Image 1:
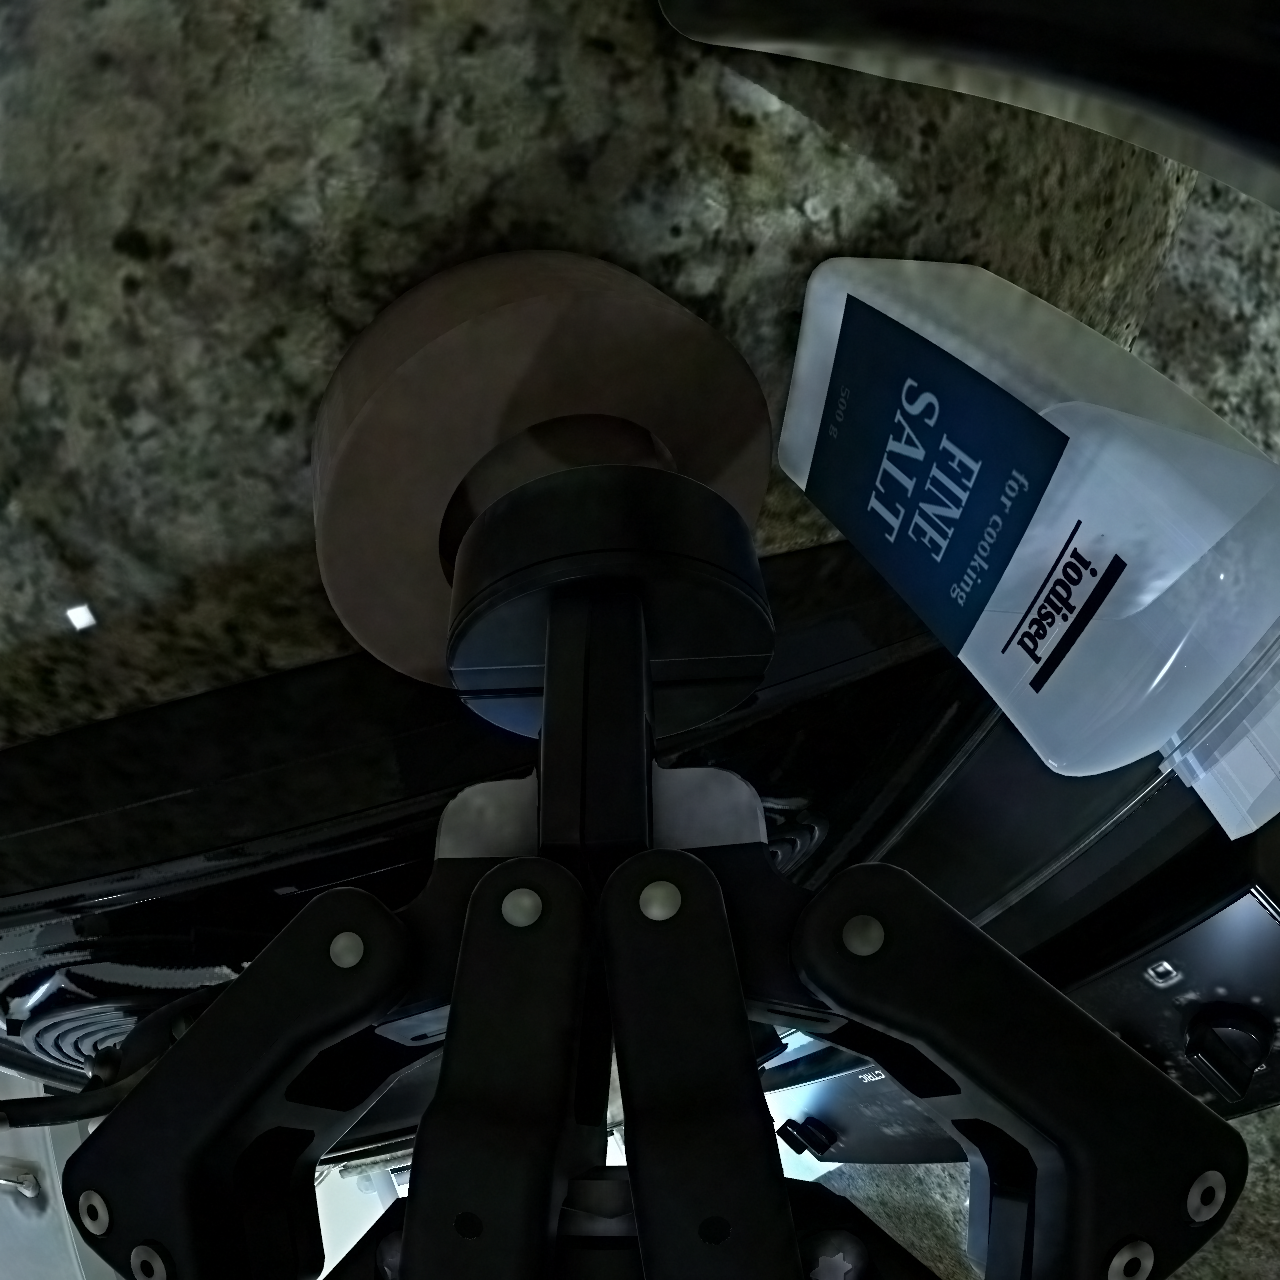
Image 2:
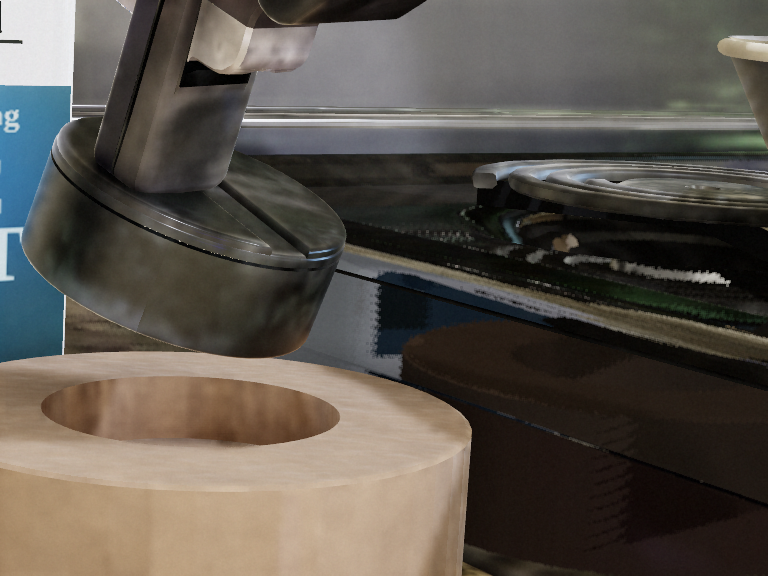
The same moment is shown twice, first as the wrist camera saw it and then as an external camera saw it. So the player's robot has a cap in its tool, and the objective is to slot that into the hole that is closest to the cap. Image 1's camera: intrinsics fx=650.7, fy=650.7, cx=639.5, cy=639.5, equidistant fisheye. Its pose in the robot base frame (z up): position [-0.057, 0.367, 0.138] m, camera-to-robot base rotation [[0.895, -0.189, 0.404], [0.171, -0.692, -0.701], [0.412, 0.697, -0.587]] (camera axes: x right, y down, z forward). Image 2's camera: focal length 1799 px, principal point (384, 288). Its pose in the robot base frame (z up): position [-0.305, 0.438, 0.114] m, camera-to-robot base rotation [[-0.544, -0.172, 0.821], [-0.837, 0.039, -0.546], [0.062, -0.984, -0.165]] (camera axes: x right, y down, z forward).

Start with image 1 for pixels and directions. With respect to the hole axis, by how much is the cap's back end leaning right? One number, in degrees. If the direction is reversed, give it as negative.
-20

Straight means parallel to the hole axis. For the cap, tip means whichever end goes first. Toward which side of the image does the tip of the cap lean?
Right

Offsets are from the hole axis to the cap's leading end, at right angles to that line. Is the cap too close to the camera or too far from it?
Too close

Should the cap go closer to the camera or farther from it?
Farther
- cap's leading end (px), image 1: (605, 575)
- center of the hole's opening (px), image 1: (565, 529)
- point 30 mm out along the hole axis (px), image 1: (620, 624)
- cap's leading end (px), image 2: (166, 285)
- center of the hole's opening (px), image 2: (192, 409)
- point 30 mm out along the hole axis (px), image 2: (199, 252)
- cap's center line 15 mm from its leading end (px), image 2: (193, 212)
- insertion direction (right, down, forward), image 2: [-0.06, 0.98, 0.17]
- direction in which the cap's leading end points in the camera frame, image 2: [-0.37, 0.88, 0.30]
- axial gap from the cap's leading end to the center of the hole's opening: 2.42 cm
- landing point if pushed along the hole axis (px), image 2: (160, 414)
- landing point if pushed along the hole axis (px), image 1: (562, 502)

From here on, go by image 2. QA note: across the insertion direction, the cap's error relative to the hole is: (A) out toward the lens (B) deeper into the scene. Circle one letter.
A

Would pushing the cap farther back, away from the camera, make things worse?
No
